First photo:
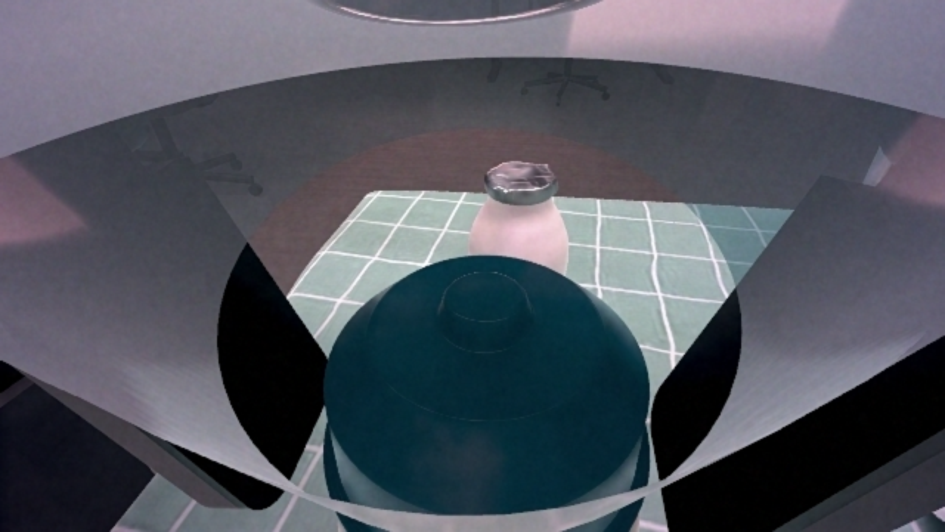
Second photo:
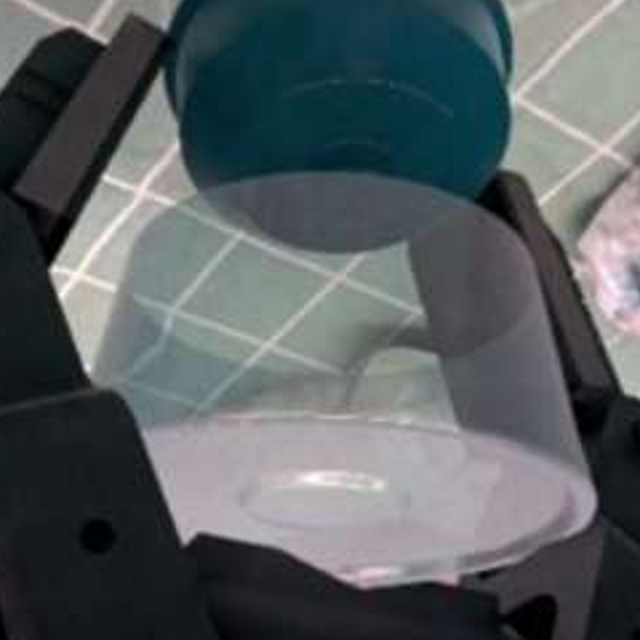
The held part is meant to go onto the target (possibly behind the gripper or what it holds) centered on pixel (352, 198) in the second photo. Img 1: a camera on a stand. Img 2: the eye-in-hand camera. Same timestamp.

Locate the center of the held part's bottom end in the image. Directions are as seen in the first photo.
(475,259)

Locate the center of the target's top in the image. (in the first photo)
(483,293)

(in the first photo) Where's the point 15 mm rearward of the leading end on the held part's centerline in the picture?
(469,118)

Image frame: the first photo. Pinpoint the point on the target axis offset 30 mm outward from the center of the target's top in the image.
(480,12)

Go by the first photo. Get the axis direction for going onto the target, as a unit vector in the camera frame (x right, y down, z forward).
[0.02, 0.81, 0.59]

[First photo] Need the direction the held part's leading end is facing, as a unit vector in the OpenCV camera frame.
[0.03, 0.67, 0.74]

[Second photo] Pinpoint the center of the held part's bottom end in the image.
(331,291)

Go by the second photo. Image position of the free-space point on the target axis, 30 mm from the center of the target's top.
(374,411)

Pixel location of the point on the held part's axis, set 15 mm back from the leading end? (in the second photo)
(327,412)

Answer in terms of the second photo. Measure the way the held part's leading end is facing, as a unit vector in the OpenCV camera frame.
[0.02, -0.82, 0.58]

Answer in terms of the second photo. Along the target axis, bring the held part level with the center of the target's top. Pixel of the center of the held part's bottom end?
(326,231)

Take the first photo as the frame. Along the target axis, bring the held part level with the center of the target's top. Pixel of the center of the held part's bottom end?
(477,330)

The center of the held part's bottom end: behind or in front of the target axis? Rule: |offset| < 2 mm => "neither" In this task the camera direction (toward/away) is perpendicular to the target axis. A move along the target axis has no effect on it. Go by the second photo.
behind

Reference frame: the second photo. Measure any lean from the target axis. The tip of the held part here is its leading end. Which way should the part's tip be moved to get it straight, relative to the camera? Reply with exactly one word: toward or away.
away

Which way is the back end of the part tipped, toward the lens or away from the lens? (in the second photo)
Away from the lens

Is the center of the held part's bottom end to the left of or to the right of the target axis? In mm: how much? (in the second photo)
3 mm left

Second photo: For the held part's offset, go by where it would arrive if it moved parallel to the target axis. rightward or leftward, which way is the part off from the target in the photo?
leftward

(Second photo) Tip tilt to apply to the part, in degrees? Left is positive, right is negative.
+6°

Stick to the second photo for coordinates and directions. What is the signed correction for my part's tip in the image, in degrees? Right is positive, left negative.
-6°

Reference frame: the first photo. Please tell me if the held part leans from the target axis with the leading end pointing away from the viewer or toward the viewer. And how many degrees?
12° away

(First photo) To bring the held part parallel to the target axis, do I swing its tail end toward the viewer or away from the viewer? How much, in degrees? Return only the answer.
12° away
